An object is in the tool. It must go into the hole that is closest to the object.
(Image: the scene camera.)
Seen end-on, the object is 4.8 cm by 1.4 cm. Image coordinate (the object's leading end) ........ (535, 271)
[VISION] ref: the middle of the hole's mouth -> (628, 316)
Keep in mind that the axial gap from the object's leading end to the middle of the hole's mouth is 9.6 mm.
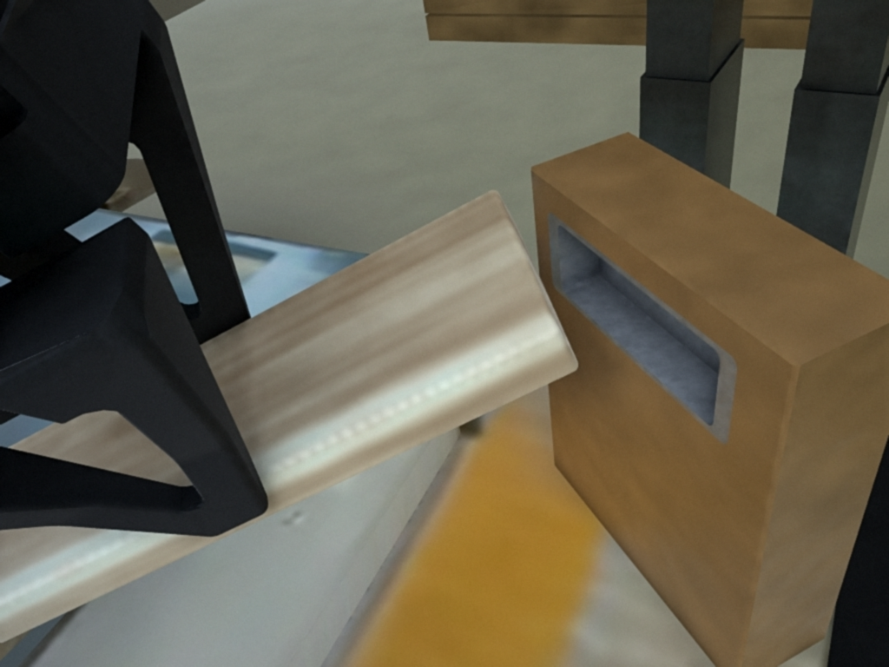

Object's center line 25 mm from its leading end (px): (432, 323)
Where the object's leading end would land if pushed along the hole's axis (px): (574, 255)

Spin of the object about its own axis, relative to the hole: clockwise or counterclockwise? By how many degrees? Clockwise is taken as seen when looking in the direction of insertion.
5 deg clockwise

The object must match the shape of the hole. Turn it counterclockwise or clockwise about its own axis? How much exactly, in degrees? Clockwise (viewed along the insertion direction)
5 deg counterclockwise

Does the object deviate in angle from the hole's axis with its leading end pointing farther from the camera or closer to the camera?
Closer

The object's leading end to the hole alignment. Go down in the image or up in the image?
Down

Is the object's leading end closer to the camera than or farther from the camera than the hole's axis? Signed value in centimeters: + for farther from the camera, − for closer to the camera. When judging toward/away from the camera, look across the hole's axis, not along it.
1.2

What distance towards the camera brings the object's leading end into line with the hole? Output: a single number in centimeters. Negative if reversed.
1.2
